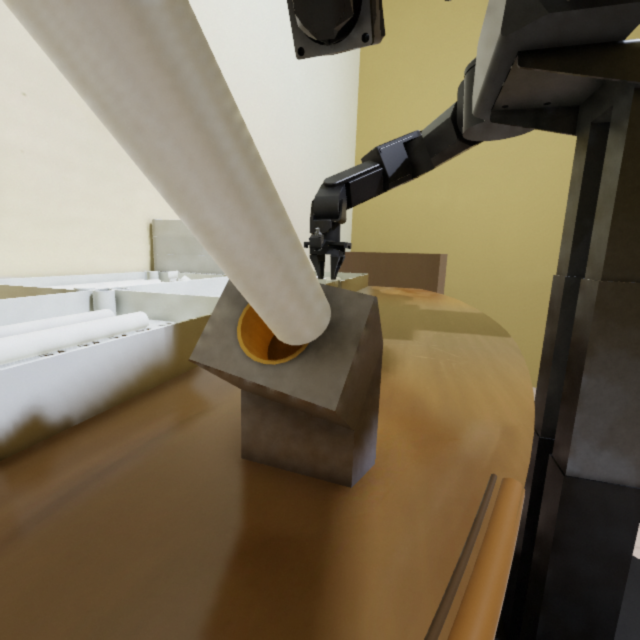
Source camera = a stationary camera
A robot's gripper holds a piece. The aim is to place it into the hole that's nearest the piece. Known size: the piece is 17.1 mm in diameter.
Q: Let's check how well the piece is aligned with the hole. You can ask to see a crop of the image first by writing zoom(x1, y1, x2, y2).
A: zoom(130, 110, 400, 380)
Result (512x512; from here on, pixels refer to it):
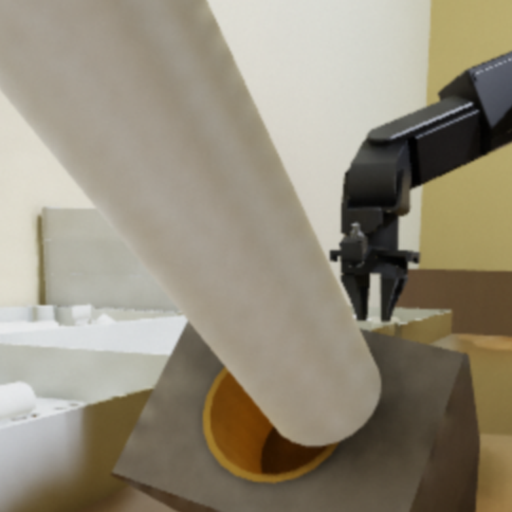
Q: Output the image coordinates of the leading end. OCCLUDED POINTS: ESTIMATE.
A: [323, 392]
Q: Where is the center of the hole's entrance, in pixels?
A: [276, 407]
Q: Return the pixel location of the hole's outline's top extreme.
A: [279, 344]
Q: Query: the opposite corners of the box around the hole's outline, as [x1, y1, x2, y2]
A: [209, 344, 345, 475]
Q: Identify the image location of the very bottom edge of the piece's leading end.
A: [319, 446]
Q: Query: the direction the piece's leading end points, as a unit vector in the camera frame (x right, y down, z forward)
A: [0.26, 0.49, 0.83]
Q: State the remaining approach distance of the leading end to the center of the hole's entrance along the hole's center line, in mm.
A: 5 mm
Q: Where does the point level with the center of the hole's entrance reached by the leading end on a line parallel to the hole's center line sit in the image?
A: [331, 405]
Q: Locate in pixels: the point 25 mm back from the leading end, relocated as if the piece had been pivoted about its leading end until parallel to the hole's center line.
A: [267, 302]
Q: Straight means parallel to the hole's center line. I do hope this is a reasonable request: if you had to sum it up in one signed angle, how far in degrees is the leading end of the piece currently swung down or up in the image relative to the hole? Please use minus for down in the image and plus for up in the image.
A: -6°
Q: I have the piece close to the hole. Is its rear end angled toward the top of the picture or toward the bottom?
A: Top
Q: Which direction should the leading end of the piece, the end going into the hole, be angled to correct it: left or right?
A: left
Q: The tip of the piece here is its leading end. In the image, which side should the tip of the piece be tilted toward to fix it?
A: Left
